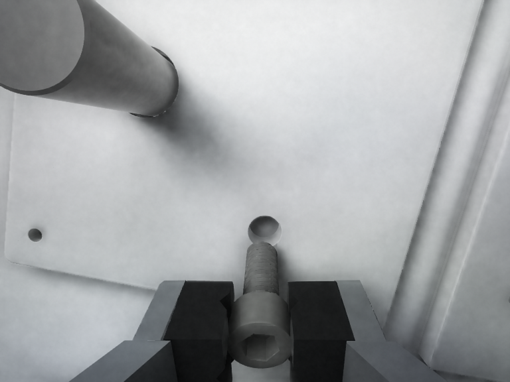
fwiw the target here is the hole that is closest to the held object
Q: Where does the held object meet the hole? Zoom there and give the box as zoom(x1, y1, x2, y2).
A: zoom(200, 150, 390, 340)
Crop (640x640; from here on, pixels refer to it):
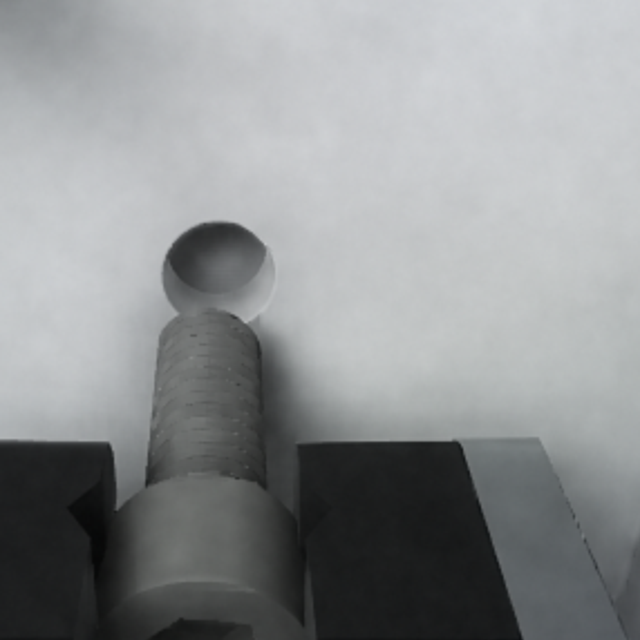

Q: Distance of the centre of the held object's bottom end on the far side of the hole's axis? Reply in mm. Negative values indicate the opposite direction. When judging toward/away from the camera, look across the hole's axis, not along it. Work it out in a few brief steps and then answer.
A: Leading end at (209, 348), hole at (218, 276)
Gap along the axis ≈ 2.5 mm
Pushed straight in, it lands at (209, 336)
Its miss has a component of 59.4 px to the far side
Scale that way ≈ 11.78 px/mm
Offset = 59.4 / 11.78 = 5.0 mm
So: 5.0

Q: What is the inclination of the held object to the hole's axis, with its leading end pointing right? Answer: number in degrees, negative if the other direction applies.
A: 3

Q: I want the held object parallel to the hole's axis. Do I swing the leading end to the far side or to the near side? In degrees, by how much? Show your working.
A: If it were straight, the held object would be seen about 21° from end-on
It's seen about 37° from end-on
Its rear end leans 37 - 21 = 16° to the far side, so its leading end points to the near side
So: Far side, 16°

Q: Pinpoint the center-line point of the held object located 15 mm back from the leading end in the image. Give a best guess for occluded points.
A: (206, 486)

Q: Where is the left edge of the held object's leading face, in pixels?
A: (157, 349)

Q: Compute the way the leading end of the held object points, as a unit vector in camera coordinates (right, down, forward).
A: [0.04, -0.44, 0.90]

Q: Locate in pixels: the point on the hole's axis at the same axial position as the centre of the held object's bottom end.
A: (219, 286)
